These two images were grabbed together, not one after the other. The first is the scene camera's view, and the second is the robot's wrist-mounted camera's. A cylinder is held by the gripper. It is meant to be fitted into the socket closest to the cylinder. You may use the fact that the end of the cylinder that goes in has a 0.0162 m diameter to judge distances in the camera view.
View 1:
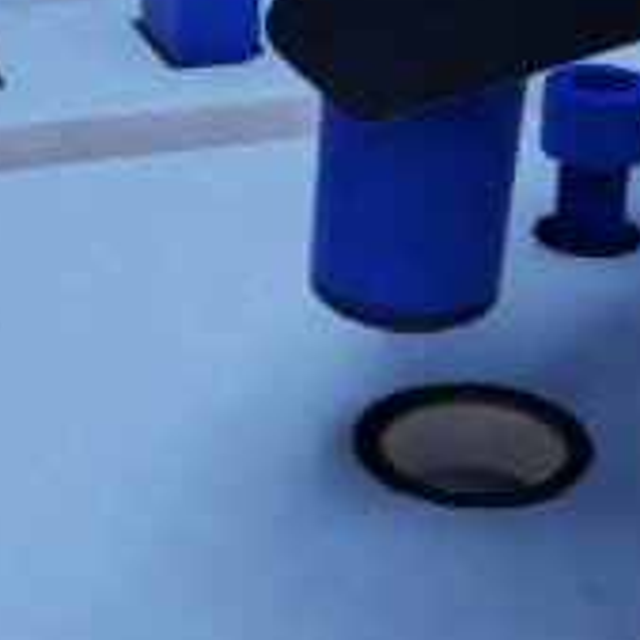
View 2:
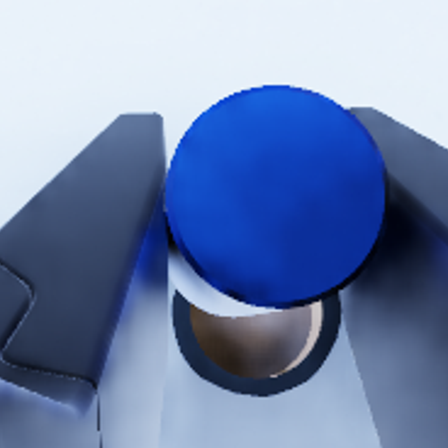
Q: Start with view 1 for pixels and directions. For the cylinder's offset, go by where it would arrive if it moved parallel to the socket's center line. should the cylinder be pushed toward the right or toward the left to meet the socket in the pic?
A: toward the right

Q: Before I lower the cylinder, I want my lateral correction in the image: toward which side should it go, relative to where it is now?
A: The right.

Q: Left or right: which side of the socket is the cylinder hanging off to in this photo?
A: left

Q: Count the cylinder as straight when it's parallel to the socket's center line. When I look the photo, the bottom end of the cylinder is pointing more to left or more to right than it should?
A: left

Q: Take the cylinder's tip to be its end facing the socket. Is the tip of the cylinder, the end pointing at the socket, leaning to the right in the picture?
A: No

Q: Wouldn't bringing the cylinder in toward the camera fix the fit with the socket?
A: No

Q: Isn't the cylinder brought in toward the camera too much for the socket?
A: Yes

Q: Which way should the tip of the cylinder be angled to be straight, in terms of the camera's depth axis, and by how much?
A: Toward the camera, 4°

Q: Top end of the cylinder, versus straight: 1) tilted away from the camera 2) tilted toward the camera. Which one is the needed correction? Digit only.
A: 1

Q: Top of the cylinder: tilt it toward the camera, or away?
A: Away
